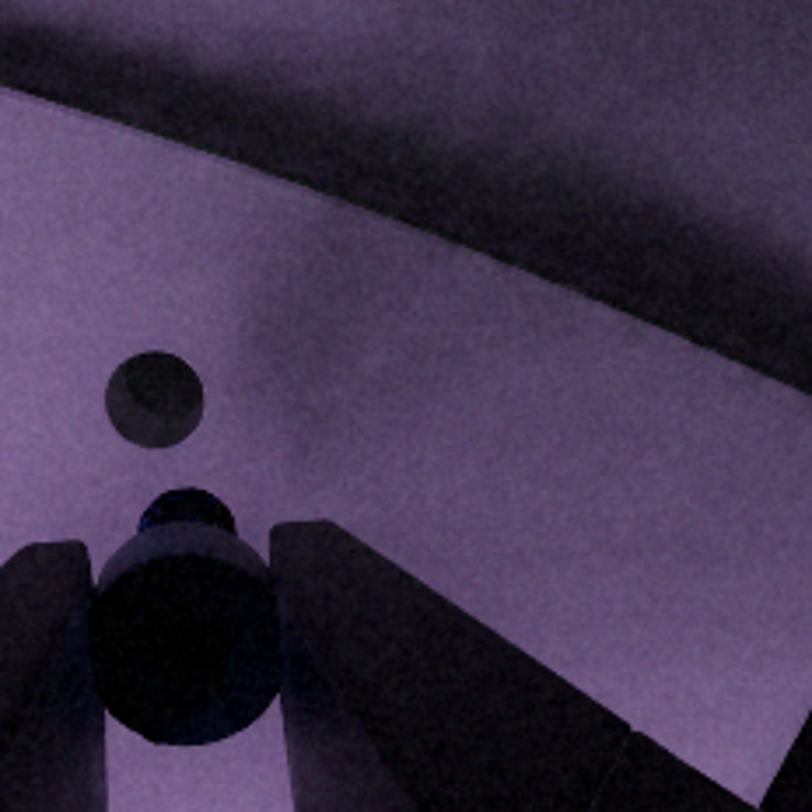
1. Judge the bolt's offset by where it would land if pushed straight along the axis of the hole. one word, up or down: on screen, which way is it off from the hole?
down
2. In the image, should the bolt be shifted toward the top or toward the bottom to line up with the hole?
Toward the top
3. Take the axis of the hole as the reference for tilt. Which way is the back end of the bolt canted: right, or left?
It's canted right.
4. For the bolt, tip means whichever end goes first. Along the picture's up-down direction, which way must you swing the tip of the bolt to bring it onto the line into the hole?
Upward
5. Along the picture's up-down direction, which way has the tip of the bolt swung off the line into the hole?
Downward
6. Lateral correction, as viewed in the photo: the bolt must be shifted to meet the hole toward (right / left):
Left
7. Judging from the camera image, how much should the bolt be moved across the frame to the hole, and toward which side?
3.7 mm toward the left
